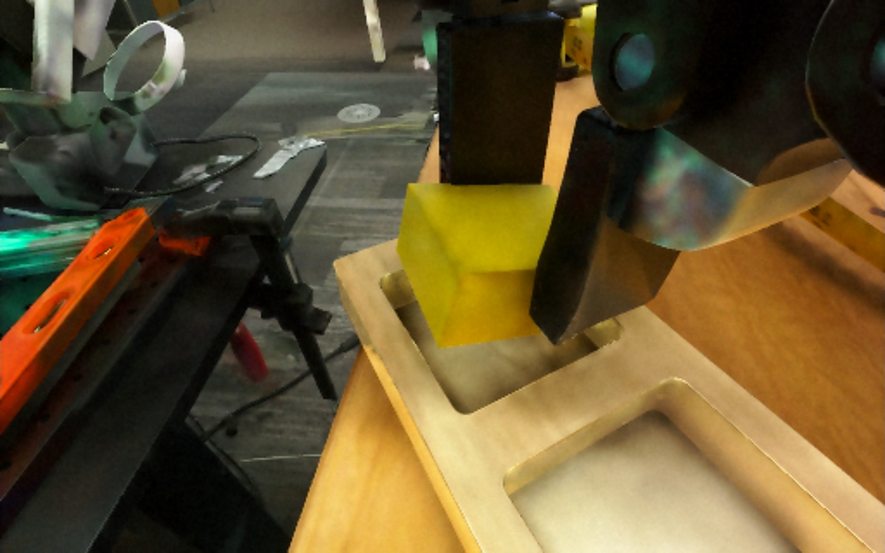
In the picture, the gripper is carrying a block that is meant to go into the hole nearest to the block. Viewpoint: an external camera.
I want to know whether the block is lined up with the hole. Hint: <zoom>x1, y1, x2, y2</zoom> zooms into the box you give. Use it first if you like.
<zoom>320, 83, 790, 553</zoom>
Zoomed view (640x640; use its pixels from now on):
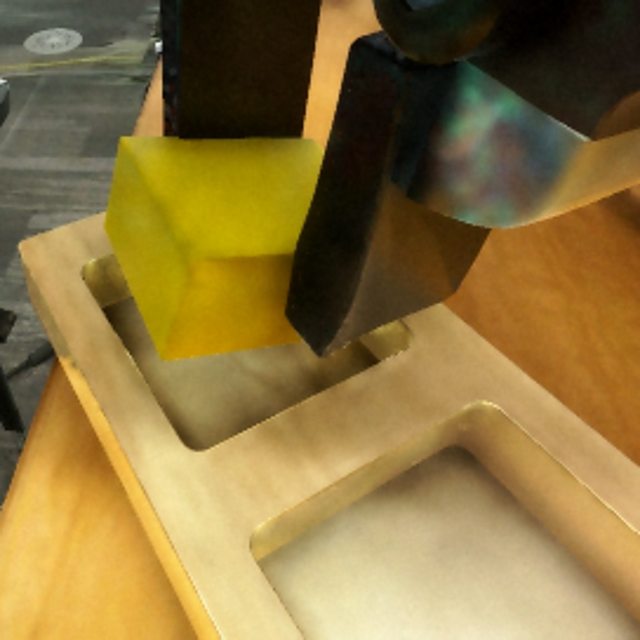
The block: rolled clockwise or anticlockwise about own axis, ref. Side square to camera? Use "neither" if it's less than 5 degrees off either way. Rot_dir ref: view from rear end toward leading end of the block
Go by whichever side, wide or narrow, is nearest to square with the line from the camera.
anticlockwise
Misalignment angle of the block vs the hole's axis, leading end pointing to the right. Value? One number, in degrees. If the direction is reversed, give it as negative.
-13
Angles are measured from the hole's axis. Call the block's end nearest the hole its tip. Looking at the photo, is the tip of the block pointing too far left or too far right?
It's pointing too far left.
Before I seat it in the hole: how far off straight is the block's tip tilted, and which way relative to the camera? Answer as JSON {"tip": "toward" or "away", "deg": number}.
{"tip": "toward", "deg": 8}
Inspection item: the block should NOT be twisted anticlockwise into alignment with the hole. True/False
False
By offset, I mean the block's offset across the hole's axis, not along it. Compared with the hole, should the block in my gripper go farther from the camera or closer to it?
It should go farther from the camera.
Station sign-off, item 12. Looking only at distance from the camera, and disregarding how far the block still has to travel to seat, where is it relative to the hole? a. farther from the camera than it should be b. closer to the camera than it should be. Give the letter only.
b
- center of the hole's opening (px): (236, 302)
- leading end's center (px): (232, 278)
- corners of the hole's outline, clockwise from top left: (76, 269), (267, 197), (423, 340), (190, 459)
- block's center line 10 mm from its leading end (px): (250, 222)
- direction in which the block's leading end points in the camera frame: [-0.19, 0.78, 0.60]
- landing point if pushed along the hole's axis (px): (230, 310)
